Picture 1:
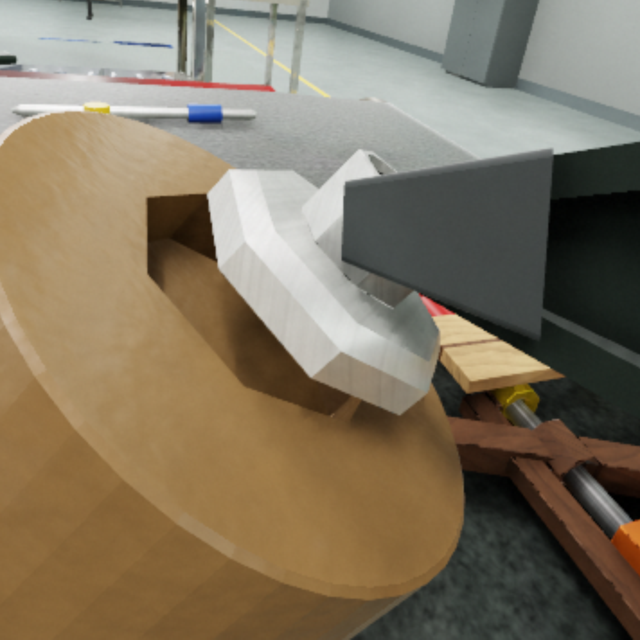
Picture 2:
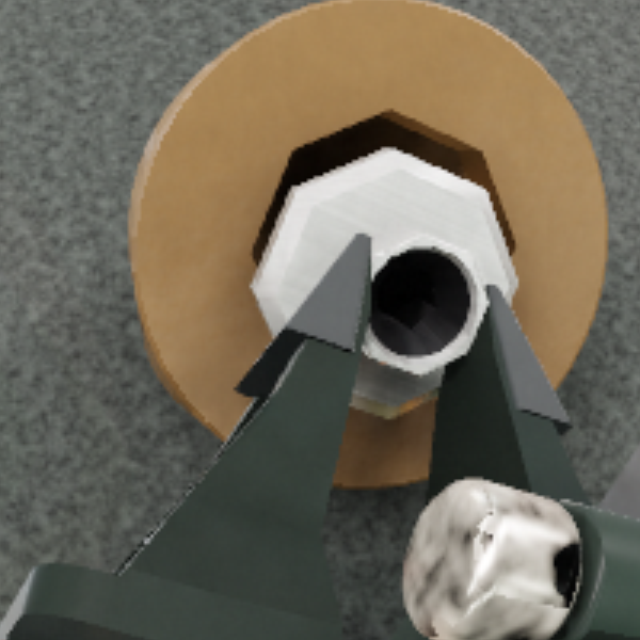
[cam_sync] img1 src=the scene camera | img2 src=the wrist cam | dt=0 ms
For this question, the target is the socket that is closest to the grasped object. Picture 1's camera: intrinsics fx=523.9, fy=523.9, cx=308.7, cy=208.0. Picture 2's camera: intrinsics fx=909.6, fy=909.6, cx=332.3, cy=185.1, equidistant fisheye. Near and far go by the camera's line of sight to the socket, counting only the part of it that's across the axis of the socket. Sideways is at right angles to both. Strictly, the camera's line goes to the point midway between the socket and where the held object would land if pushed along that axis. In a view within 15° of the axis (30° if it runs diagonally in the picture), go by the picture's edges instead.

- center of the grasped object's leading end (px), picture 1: [316, 287]
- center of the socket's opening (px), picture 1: [267, 290]
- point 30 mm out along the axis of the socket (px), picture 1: [379, 172]
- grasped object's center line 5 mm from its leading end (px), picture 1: [336, 269]
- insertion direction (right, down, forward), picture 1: [-0.65, 0.71, 0.27]
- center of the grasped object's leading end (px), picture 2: [383, 282]
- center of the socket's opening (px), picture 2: [389, 249]
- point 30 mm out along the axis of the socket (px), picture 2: [444, 269]
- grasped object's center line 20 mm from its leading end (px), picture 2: [416, 303]
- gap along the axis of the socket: 8.1 mm
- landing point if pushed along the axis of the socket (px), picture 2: [370, 276]
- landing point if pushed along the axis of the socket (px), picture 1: [286, 317]
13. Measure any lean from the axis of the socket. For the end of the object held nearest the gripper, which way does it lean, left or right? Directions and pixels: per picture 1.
right
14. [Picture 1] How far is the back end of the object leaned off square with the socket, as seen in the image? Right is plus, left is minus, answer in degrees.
2°
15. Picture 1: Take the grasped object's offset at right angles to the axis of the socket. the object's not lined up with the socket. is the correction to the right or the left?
to the left
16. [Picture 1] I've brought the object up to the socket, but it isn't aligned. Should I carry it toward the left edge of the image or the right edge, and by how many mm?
The left edge, 6.0 mm
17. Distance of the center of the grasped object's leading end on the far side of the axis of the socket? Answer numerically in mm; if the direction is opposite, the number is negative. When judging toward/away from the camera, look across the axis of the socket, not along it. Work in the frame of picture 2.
-1.4
